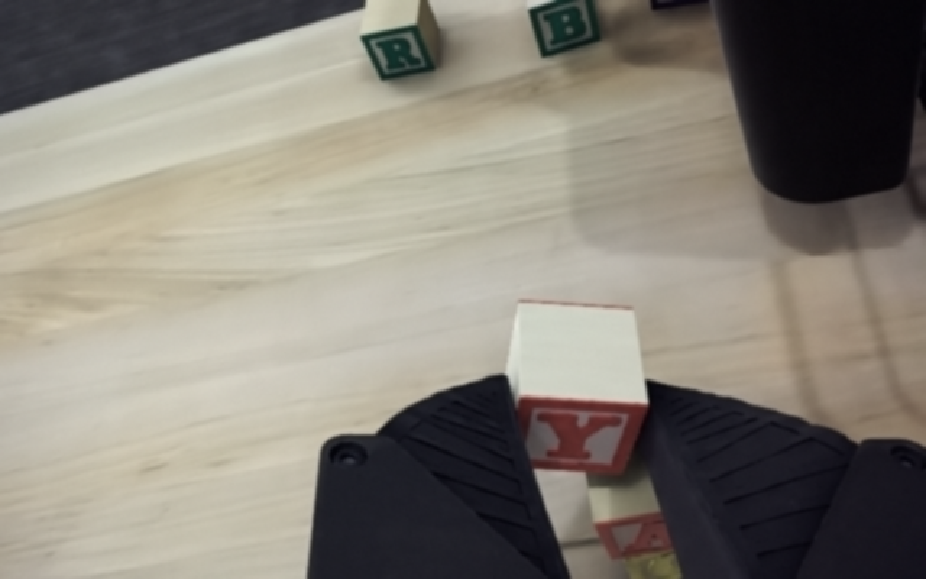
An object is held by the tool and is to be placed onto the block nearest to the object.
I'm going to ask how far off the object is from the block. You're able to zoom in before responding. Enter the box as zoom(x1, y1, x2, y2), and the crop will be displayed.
zoom(380, 199, 760, 579)
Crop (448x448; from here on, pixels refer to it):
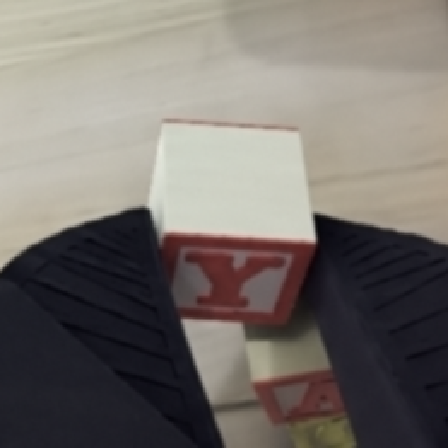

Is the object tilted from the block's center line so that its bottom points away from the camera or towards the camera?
Towards

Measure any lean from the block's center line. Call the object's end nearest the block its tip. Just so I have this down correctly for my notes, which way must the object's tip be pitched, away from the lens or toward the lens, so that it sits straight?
Away

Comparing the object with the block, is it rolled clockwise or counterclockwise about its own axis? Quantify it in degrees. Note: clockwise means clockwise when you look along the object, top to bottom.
4° clockwise

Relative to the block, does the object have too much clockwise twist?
Yes.

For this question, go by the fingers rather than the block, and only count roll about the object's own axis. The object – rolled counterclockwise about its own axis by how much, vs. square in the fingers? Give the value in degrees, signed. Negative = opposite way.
-4

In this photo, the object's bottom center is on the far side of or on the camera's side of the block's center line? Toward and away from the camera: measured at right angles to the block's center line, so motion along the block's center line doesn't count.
Far side

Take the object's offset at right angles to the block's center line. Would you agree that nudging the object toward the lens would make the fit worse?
No

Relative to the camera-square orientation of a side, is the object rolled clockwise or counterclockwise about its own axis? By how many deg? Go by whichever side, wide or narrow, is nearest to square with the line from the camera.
15° counterclockwise
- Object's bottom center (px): (213, 262)
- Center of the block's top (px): (306, 309)
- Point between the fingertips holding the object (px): (230, 202)
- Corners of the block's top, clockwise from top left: (232, 260), (359, 236), (389, 363), (251, 386)
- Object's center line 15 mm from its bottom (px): (224, 221)
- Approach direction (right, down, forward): [0.29, 0.55, 0.78]
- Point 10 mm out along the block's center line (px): (300, 291)
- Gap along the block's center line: 13.0 mm
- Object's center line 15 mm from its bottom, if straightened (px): (199, 231)
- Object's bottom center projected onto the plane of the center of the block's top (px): (224, 286)
